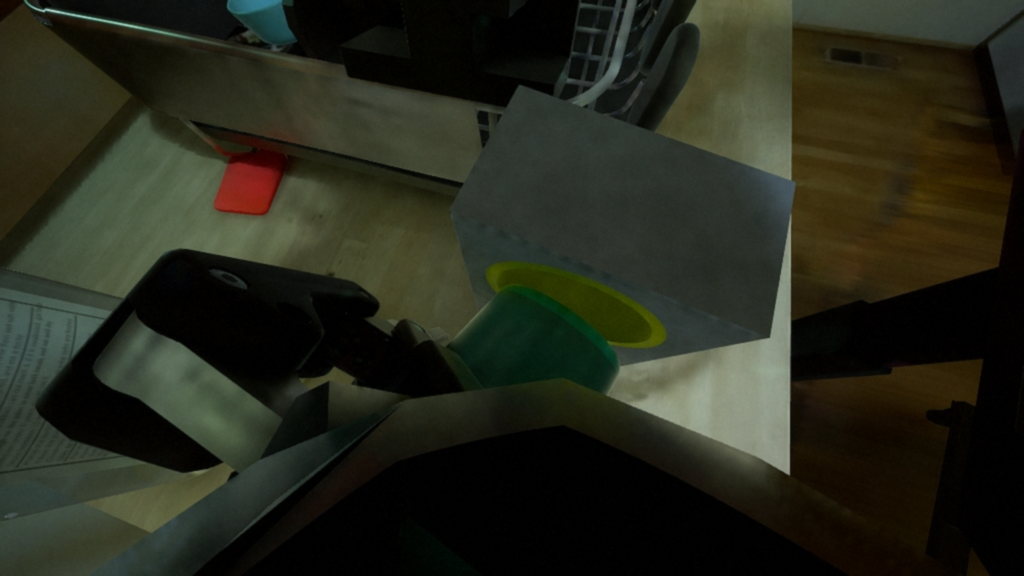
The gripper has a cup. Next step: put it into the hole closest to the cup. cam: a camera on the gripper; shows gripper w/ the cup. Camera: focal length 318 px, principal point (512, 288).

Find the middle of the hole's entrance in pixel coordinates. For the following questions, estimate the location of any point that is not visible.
(568, 309)
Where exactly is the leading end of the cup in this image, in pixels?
(558, 327)
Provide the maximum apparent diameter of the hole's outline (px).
165 px
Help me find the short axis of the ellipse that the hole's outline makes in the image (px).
49 px
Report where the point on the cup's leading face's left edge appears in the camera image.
(505, 290)
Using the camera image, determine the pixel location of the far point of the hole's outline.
(561, 327)
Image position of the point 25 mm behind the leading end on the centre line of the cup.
(527, 371)
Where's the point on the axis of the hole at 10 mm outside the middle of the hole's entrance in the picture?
(560, 330)
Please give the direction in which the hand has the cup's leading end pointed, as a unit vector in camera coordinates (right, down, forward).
[0.60, -0.75, 0.27]
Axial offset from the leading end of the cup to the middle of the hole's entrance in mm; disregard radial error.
7.6 mm
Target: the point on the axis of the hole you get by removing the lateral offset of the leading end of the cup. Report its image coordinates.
(562, 325)
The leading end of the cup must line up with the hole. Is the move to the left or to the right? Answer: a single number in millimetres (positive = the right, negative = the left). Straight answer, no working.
1.1
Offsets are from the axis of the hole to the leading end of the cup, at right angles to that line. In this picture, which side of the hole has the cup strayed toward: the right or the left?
It has strayed toward the left.
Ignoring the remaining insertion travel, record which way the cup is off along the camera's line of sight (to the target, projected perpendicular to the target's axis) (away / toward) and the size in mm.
Away, 7.0 mm
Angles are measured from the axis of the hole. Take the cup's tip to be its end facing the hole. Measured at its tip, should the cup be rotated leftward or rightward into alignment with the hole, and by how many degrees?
Leftward, 14.0°
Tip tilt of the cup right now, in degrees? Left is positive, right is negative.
-14.0°
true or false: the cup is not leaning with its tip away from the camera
false
